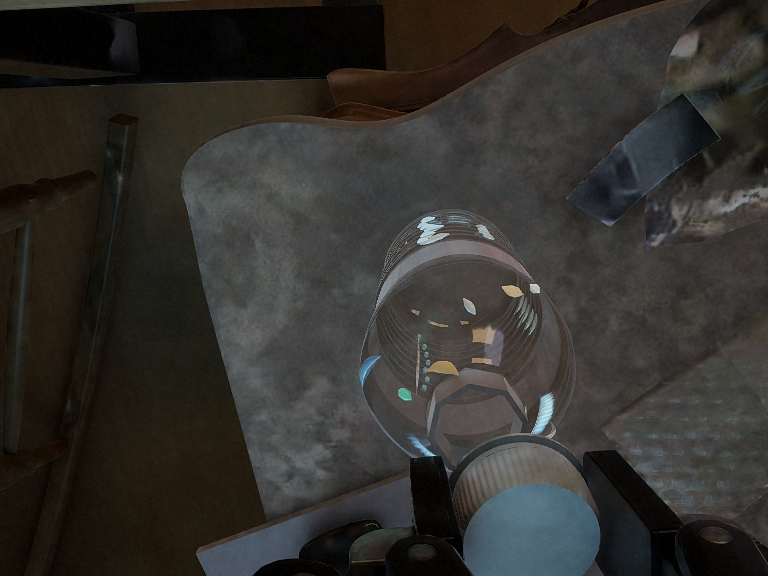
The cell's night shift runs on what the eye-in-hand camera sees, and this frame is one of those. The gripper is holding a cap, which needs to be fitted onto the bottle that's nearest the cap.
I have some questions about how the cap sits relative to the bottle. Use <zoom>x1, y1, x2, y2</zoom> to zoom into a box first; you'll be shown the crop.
<zoom>340, 286, 630, 576</zoom>
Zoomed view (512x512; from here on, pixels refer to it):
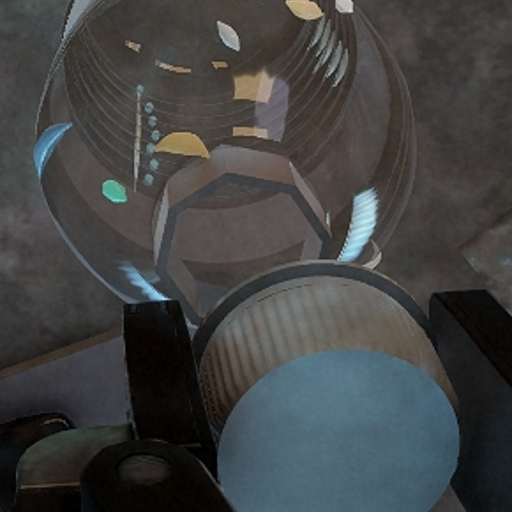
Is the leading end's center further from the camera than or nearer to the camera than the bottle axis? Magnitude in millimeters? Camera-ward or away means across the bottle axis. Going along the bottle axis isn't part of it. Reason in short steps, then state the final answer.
Leading end at (310, 370), bottle at (243, 256)
Gap along the axis ≈ 22.3 mm
Pushed straight on, it lands at (291, 290)
Its miss has a component of 42.8 px further from the camera
Scale that way ≈ 6.84 px/mm
Offset = 42.8 / 6.84 = 6.3 mm
Answer: 6.3 mm further
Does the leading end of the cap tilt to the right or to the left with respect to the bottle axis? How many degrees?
3° left
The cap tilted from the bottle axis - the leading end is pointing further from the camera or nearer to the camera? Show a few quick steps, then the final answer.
If it were straight, the cap would be seen about 29° from end-on
It's seen about 36° from end-on
Its back end leans 36 - 29 = 7° further from the camera, so its leading end points nearer to the camera
Answer: nearer
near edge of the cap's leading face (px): (289, 261)
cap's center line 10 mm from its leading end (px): (328, 421)
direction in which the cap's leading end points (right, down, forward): [-0.03, -0.33, 0.94]
